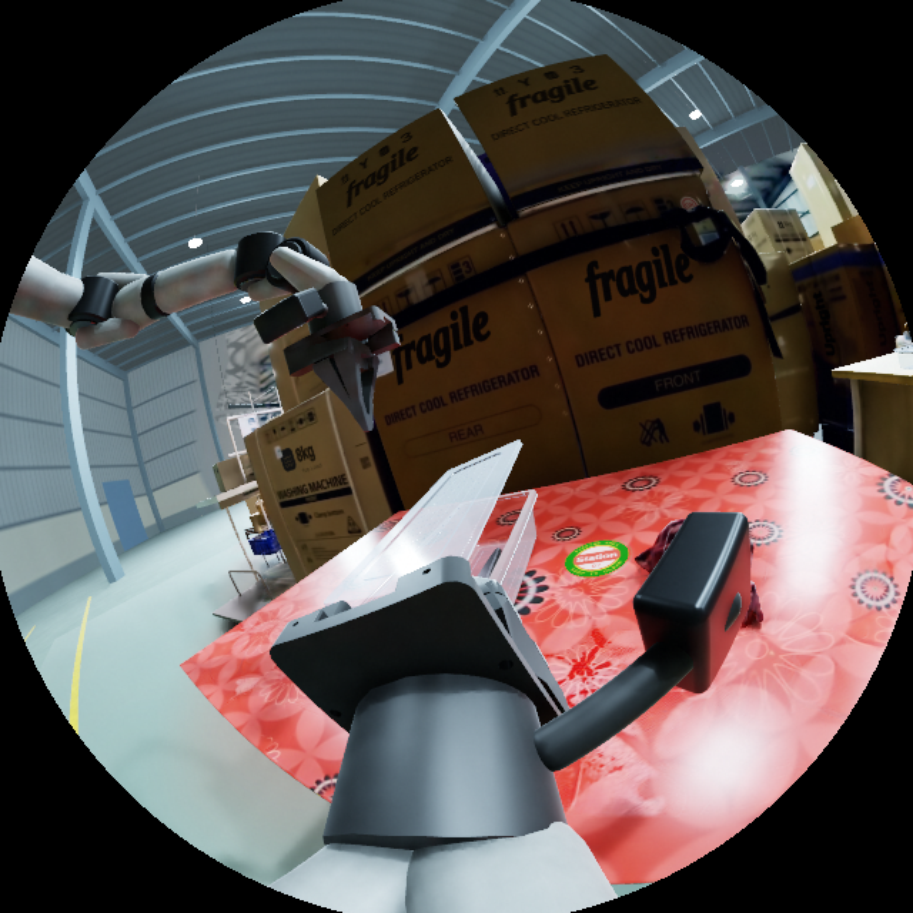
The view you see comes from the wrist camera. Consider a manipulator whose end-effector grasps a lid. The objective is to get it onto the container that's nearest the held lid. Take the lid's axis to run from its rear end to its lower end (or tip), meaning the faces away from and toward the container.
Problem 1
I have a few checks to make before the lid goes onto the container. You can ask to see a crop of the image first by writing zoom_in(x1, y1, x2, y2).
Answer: zoom_in(220, 420, 550, 750)
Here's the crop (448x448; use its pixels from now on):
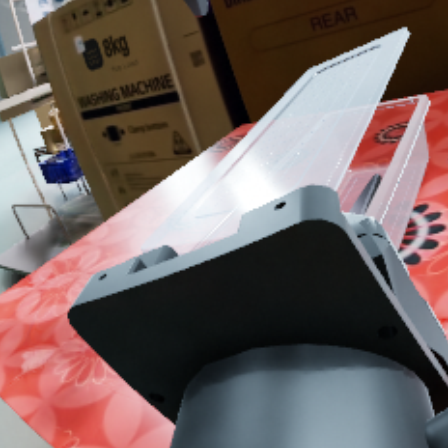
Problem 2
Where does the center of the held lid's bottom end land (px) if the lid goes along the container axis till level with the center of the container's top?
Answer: [328, 167]
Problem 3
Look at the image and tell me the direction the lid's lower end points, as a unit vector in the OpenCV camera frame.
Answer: [0.47, 0.87, 0.14]
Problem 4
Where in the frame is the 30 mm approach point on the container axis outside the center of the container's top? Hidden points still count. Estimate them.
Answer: [317, 132]
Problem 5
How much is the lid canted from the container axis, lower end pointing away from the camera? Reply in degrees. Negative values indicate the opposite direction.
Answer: 0.2
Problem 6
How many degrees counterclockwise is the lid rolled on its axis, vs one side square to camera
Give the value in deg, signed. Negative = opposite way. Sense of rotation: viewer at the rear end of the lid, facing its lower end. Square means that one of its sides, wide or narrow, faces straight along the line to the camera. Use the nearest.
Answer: -30.6
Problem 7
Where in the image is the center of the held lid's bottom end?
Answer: [312, 118]
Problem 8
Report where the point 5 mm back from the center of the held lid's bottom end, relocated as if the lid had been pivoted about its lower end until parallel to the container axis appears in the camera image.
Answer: [310, 112]
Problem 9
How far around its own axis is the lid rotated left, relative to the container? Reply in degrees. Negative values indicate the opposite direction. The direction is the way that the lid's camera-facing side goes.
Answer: -0.7
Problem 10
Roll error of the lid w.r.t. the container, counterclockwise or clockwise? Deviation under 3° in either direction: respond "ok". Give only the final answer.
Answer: ok
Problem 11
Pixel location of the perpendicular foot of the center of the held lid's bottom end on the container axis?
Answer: [312, 118]
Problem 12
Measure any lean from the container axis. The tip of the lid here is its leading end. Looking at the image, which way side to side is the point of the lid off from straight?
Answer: Right
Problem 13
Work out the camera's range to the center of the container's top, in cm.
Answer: 33.3 cm
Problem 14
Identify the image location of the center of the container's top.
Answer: [328, 168]
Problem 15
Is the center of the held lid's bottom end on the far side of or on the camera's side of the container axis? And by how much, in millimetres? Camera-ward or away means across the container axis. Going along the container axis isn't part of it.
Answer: Unclear from this view: probably between 13.0 mm to the camera's side and 3.0 mm to the far side. I'd look again from closer, or from another side.
